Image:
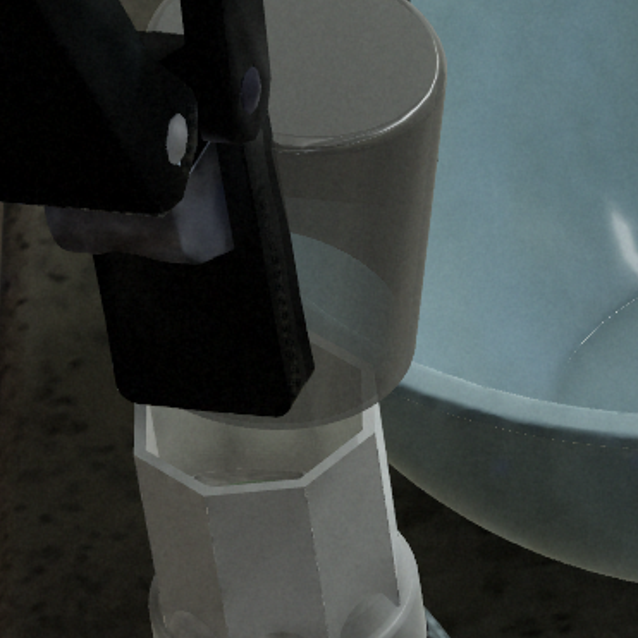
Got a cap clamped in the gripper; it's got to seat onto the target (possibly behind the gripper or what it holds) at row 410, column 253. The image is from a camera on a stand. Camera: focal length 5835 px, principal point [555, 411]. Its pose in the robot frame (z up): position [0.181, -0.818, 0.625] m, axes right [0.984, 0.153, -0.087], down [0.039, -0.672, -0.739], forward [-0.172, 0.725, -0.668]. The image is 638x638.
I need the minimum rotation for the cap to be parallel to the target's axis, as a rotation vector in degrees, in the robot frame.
[2, -12, 0]
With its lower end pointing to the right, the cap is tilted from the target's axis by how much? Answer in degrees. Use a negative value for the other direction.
-12.4
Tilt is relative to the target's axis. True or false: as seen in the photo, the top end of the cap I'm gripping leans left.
False
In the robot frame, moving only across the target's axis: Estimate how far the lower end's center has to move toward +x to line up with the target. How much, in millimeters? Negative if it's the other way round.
-2.1
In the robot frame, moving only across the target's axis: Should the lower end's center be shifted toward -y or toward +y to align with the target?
-y
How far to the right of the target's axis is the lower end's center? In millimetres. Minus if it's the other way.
2.5
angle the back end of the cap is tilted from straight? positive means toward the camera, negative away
+1.8°
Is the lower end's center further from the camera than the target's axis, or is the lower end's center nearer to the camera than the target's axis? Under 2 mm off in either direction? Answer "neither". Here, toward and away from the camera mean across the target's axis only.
neither
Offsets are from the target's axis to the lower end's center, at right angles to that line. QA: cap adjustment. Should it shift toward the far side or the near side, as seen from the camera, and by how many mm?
Near side, 1.0 mm
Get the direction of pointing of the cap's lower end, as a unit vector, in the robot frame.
[-0.22, -0.03, -0.98]
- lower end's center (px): [261, 324]
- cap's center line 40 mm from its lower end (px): [297, 53]
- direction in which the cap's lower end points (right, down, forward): [-0.13, 0.74, 0.66]
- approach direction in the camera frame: [0.09, 0.74, 0.67]
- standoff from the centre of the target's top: 11.9 mm
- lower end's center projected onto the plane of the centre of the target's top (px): [273, 400]
